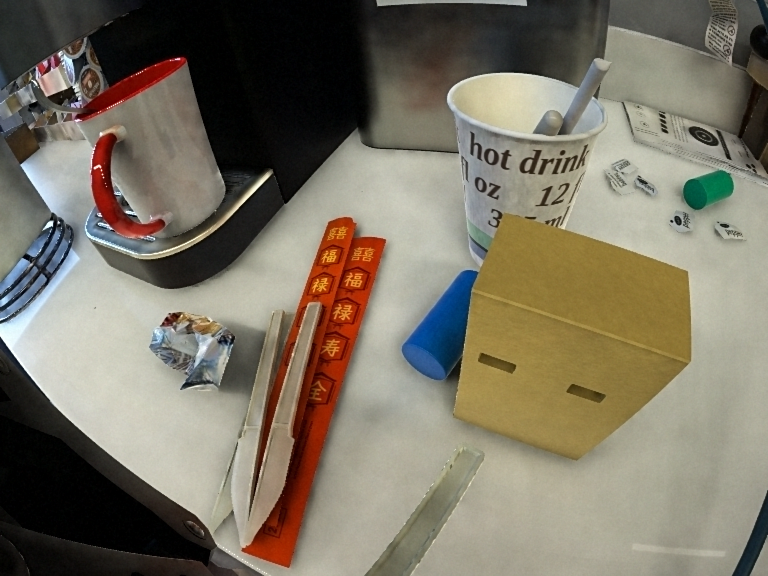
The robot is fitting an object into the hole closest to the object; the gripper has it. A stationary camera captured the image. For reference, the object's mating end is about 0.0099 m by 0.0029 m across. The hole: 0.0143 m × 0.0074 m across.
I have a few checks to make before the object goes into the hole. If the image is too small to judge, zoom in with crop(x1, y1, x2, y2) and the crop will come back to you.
crop(370, 266, 680, 576)
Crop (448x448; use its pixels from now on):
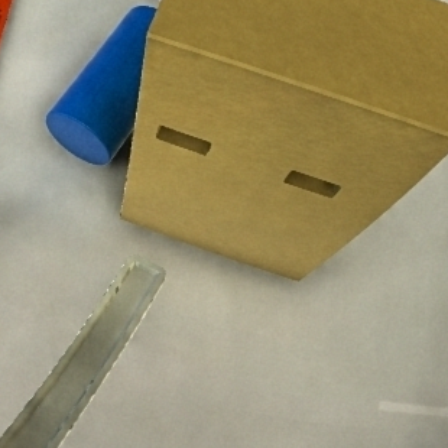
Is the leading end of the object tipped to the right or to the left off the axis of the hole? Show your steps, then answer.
Leading end at (149, 263)
30 mm back along its center line: (75, 378)
If it were straight, that would be at (93, 387)
The difference has a component of 19.8 px to the left
At about 4.82 px/mm, that's 19.8 / 4.82 = 4.1 mm
Its rear end leans asin(4.1 / 30) = 8° that way, so its leading end points to the right
Answer: Right
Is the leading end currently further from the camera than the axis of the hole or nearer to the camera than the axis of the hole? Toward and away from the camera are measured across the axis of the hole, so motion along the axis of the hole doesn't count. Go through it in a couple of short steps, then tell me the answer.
Leading end at (149, 263), hole at (183, 140)
Gap along the axis ≈ 34.1 mm
Pushed straight in, it lands at (198, 138)
Its miss has a component of 7.0 px nearer to the camera
Scale that way ≈ 1.98 px/mm
Offset = 7.0 / 1.98 = 3.5 mm
Answer: Nearer
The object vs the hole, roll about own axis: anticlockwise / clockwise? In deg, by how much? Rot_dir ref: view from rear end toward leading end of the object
6 degrees anticlockwise
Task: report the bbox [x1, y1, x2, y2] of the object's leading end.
[131, 252, 169, 274]
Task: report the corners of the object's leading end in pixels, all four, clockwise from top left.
(131, 252), (169, 270), (168, 274), (131, 256)
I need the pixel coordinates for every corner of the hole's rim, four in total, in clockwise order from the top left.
(158, 124), (212, 142), (206, 156), (155, 138)
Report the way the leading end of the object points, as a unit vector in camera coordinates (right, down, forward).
[0.57, -0.65, 0.50]
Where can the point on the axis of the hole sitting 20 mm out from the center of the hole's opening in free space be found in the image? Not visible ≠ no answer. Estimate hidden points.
(156, 209)
